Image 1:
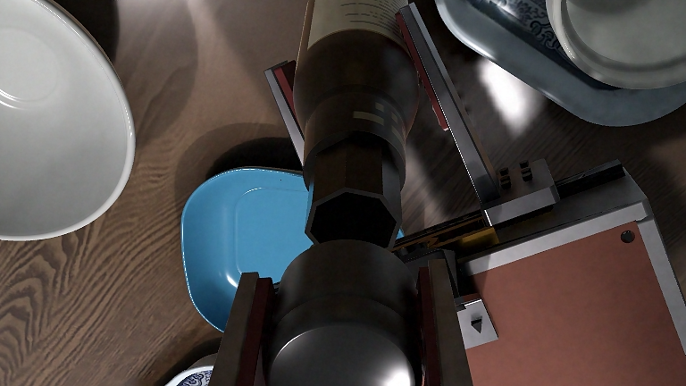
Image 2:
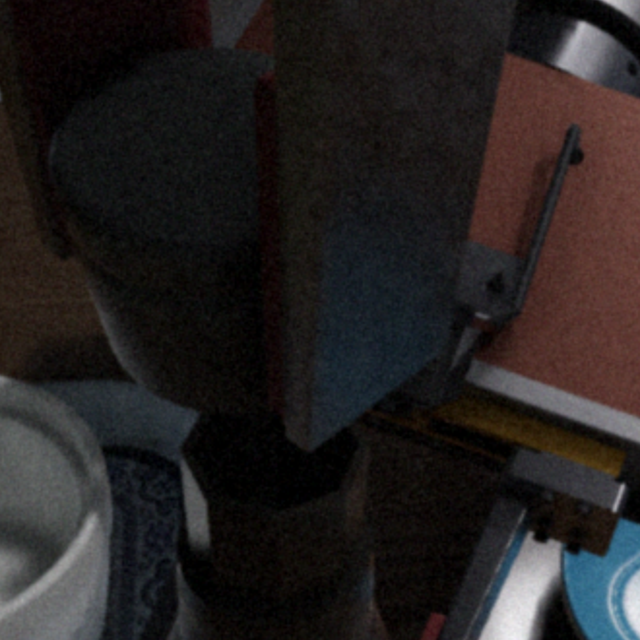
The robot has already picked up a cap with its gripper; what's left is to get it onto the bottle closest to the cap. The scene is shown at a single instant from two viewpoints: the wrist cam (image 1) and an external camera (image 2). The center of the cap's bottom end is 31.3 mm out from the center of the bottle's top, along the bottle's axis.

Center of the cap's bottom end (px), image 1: [347, 299]
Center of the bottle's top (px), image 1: [353, 226]
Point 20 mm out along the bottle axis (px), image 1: [351, 279]
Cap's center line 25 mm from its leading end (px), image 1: [343, 377]
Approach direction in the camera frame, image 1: [0.02, -0.59, 0.81]
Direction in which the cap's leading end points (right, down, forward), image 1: [0.04, -0.46, 0.89]
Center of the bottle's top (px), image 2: [276, 446]
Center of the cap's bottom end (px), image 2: [247, 305]
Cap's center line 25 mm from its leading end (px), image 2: [211, 150]
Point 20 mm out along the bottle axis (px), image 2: [275, 350]
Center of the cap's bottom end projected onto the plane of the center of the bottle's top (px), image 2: [253, 464]
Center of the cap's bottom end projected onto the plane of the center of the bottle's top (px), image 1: [350, 213]
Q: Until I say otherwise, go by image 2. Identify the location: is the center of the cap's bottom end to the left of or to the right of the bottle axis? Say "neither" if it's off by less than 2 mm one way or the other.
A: Left
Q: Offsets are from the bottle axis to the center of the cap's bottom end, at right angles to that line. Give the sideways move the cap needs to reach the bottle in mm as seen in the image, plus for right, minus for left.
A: +3 mm
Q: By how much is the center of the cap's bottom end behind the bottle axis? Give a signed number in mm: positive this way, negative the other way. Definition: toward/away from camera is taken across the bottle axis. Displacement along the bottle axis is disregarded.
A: -3
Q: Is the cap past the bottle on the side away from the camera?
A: No
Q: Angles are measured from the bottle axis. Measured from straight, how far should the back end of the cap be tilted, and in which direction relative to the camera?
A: 5.8°, away from the camera
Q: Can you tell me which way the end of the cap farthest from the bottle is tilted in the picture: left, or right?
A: Left
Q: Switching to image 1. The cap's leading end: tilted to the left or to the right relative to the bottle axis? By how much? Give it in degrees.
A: Right, 1.2°
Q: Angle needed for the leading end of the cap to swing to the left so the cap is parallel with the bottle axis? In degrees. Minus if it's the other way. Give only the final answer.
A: +1.2
